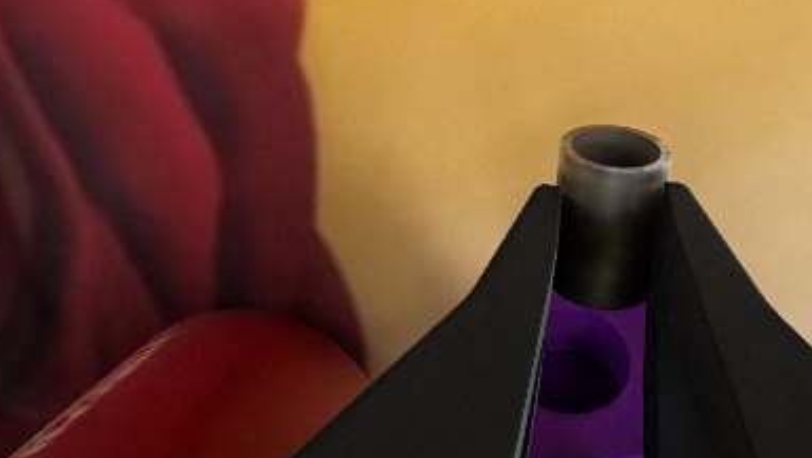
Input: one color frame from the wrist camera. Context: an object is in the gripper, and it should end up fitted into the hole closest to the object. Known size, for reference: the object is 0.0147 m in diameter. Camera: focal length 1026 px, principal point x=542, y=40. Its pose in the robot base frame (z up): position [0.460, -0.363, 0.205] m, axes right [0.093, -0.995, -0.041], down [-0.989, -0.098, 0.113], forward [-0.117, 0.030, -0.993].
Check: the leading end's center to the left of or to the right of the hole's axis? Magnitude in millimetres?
3 mm right

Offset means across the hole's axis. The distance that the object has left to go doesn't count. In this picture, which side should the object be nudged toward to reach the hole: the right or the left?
It should be nudged toward the left.

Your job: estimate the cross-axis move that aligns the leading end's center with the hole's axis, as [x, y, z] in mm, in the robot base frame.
[-1.2, 2.8, 1.9]

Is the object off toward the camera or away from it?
away

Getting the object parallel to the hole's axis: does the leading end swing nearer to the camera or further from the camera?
Further

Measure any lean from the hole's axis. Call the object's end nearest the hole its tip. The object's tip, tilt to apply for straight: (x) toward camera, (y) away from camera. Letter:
y

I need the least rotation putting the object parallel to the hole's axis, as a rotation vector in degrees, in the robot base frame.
[0, -20, 0]

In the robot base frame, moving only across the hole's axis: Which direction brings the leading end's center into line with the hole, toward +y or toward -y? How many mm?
3 mm +y
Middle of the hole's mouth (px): x=570, y=358
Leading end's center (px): x=600, y=279
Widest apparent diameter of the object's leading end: 107 px
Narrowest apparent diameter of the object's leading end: 57 px
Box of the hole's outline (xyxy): [510, 308, 630, 414]
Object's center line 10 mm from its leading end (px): x=608, y=215
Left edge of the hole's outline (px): x=511, y=349
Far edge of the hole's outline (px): x=577, y=309
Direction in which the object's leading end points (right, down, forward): [-0.08, 0.94, 0.32]
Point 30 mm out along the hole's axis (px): x=588, y=222
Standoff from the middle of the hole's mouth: 16 mm
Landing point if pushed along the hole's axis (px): x=590, y=347
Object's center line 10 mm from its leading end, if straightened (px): x=607, y=232
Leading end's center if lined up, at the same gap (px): x=579, y=290
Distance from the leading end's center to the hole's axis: 4 mm
